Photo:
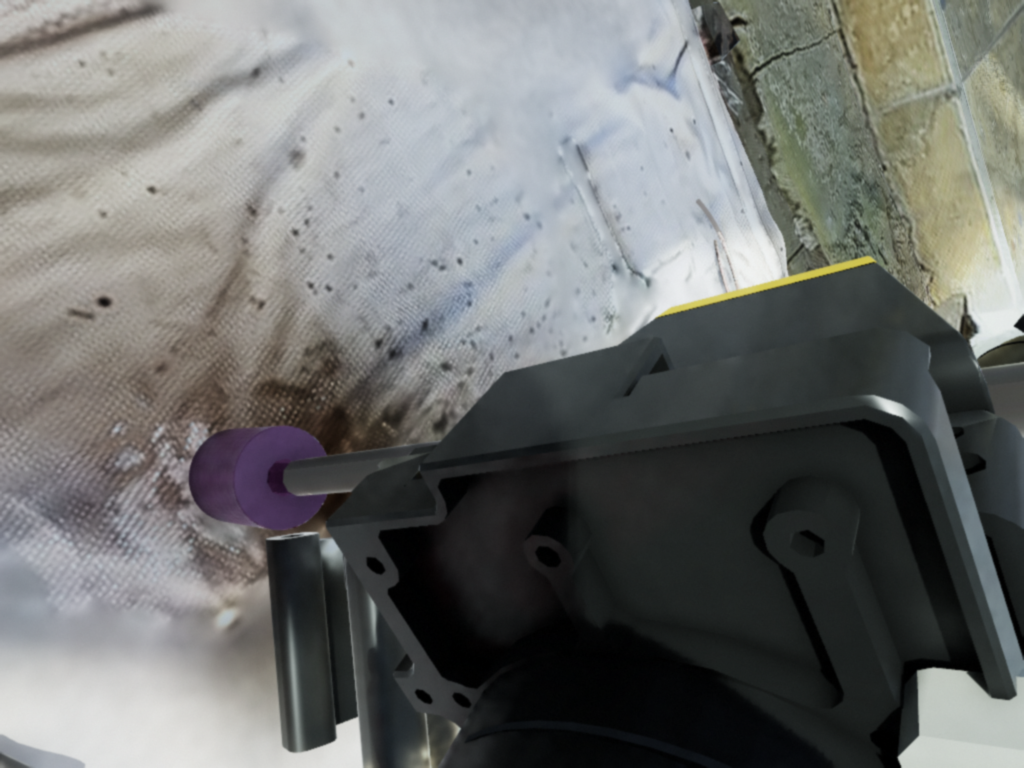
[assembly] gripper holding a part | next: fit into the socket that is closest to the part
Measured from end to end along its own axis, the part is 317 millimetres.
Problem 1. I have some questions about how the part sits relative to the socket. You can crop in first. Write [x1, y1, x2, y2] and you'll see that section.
[220, 370, 390, 540]
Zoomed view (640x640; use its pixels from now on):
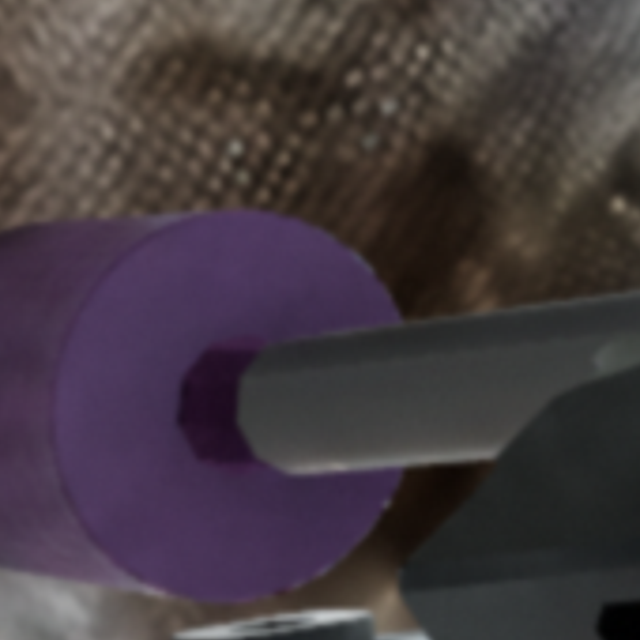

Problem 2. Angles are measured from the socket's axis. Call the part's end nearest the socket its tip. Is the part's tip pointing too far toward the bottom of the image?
Yes

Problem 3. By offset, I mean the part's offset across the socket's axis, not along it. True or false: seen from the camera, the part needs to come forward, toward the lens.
False

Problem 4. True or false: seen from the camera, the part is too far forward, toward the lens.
True

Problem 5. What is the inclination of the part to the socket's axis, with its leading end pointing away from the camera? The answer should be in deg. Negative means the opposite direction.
-6

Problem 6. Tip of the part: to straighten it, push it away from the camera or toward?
Away
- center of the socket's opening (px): (243, 405)
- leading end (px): (285, 405)
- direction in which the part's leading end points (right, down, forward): [-0.74, 0.13, 0.65]
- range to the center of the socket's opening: 28.1 cm
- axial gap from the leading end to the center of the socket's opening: 14.3 mm
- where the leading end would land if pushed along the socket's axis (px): (213, 401)
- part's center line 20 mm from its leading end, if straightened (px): (397, 410)
